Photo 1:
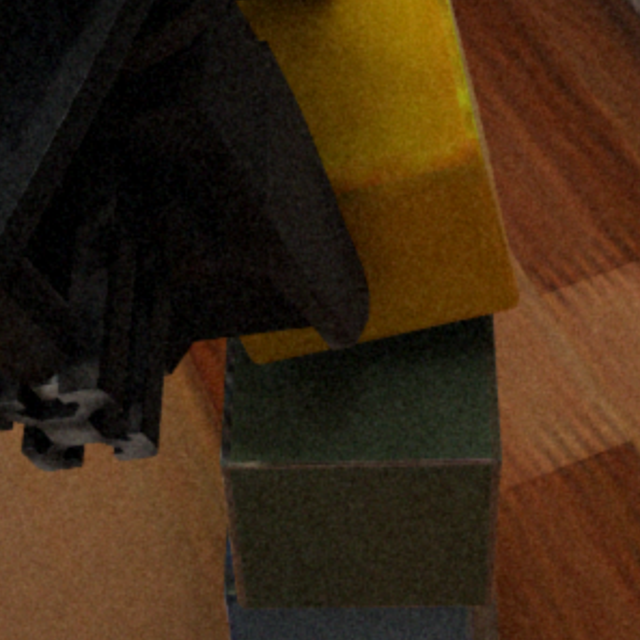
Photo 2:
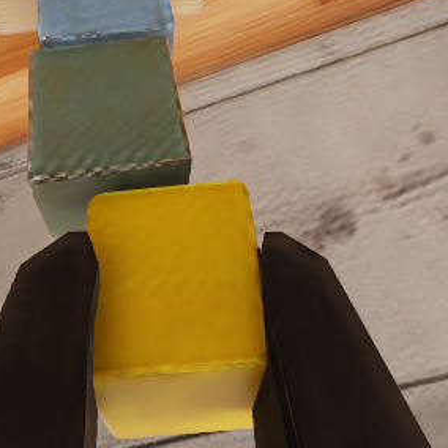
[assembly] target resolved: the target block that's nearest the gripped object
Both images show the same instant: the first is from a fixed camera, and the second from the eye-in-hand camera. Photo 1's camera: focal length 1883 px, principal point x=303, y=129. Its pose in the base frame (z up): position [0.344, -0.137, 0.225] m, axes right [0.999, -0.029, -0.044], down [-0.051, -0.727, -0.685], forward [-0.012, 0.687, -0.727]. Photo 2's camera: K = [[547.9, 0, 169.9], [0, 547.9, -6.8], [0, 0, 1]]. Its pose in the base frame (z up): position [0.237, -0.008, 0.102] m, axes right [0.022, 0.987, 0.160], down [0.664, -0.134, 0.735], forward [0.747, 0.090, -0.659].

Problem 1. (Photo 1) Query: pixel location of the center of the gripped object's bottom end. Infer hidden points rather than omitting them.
x=370, y=234

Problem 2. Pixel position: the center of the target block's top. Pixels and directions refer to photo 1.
x=359, y=348

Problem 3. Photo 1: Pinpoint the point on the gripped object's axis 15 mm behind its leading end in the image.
x=341, y=157

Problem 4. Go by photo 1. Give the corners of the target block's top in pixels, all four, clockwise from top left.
x=230, y=243, x=490, y=239, x=504, y=465, x=216, y=467

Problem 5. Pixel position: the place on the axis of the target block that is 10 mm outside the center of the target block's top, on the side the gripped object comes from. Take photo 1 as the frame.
x=357, y=290

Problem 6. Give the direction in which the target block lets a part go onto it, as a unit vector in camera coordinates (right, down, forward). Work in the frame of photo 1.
[0.04, 0.69, 0.73]

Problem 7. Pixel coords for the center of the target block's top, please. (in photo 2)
x=115, y=202

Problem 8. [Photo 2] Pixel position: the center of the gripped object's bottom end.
x=175, y=226

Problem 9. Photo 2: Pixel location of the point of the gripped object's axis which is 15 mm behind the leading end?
x=178, y=308

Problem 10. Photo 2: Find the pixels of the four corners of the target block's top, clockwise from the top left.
x=25, y=183, x=193, y=159, x=186, y=218, x=48, y=240

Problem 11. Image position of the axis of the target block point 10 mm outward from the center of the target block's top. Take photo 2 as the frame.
x=120, y=255

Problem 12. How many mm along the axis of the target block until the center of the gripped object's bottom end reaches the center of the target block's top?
5.9 mm

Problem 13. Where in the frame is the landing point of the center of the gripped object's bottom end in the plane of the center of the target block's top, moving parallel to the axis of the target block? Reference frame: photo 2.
x=170, y=197

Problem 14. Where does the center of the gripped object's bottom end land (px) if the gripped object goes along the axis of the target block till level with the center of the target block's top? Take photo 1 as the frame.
x=371, y=267

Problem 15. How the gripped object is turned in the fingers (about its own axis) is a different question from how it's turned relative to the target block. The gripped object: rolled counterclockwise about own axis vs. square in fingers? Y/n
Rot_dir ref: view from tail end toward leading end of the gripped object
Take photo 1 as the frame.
yes

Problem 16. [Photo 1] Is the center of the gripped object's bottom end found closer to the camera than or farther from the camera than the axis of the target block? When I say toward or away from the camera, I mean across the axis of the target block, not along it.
farther

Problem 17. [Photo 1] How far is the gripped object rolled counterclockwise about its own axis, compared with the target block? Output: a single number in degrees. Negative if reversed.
6.9

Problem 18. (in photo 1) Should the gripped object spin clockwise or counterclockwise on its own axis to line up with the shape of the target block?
clockwise

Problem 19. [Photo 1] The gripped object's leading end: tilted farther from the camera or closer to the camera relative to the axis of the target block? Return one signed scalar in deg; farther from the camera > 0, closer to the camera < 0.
7.1

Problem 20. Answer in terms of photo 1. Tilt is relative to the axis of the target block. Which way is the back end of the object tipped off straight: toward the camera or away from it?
The back end is tipped toward the camera.

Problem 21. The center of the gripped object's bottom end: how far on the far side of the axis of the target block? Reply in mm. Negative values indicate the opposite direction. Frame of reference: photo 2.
1.7

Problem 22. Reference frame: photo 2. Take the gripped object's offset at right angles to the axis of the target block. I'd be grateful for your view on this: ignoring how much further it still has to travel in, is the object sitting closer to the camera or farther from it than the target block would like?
farther

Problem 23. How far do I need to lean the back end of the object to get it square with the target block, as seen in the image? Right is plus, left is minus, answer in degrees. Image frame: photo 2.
6.8°
